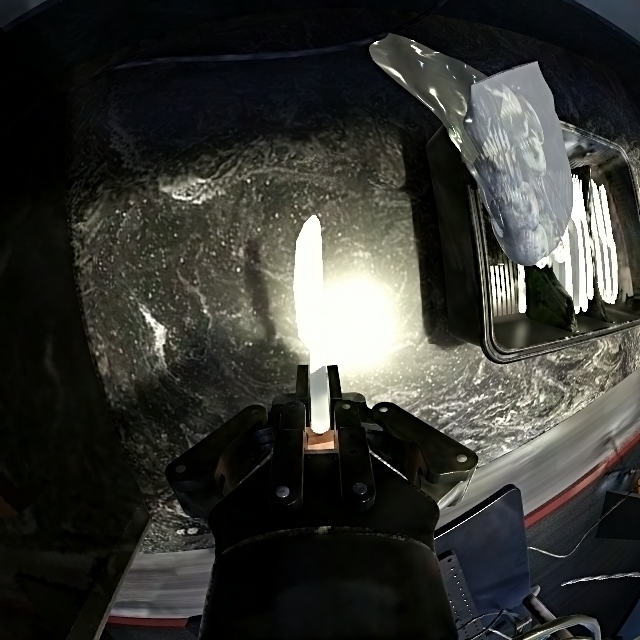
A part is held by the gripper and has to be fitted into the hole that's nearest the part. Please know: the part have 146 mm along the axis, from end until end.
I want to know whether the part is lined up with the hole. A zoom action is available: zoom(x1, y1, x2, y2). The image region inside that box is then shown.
zoom(270, 370, 370, 470)
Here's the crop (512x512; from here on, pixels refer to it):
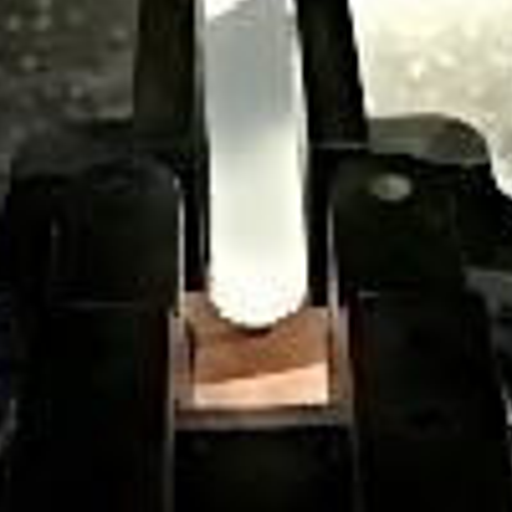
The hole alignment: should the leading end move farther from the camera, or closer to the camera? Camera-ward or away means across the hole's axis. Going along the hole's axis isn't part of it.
Farther
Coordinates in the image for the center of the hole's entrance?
[224, 338]
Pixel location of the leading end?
[263, 319]
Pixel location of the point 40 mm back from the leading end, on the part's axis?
[245, 91]
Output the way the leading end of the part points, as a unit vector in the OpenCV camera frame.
[0.06, 0.90, 0.42]
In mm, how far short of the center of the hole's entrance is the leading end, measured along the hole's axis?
6 mm
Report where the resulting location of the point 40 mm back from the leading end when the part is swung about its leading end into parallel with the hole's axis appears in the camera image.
[244, 92]
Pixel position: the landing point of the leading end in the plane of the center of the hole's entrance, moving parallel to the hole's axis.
[266, 351]
